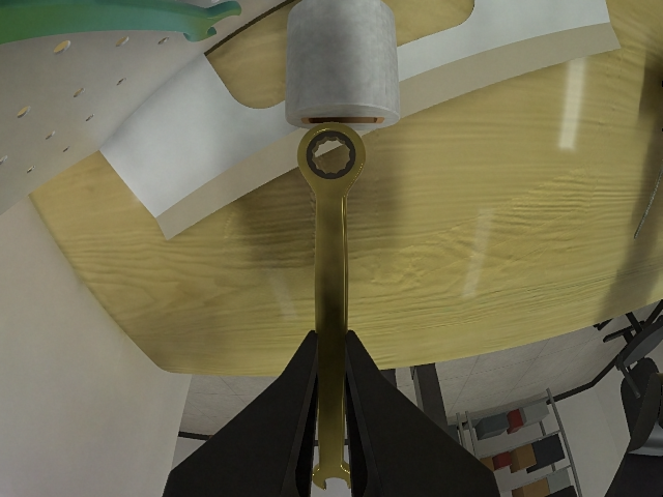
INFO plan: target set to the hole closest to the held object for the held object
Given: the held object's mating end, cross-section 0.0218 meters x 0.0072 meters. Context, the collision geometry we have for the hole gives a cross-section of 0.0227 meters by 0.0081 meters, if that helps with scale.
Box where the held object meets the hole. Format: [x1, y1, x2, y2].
[150, 10, 480, 340]
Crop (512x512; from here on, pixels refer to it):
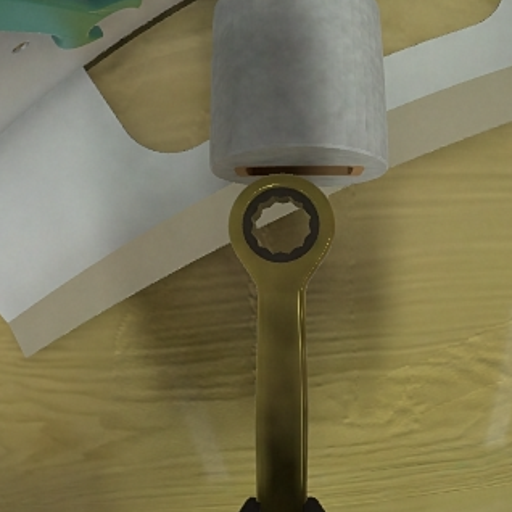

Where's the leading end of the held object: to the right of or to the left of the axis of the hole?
Left

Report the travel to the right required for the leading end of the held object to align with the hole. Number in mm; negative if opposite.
+3.6

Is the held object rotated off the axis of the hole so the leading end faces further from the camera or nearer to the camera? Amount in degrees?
1° further

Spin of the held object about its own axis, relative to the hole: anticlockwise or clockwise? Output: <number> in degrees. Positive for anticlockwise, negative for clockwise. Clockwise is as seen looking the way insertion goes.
+2

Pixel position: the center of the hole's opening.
(299, 170)

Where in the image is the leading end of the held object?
(282, 176)

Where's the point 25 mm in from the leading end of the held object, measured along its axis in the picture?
(281, 294)

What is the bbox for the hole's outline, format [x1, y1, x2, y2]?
[243, 166, 354, 175]

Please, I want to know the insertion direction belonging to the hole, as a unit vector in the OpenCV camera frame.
[-0.01, -0.98, -0.18]

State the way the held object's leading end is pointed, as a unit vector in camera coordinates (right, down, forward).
[0.00, -0.99, -0.16]

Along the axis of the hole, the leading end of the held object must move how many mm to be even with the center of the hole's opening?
1.7 mm

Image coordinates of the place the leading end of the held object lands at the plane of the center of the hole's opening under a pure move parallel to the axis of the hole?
(282, 168)

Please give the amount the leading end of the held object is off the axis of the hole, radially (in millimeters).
4.4

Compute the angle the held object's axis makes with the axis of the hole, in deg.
1
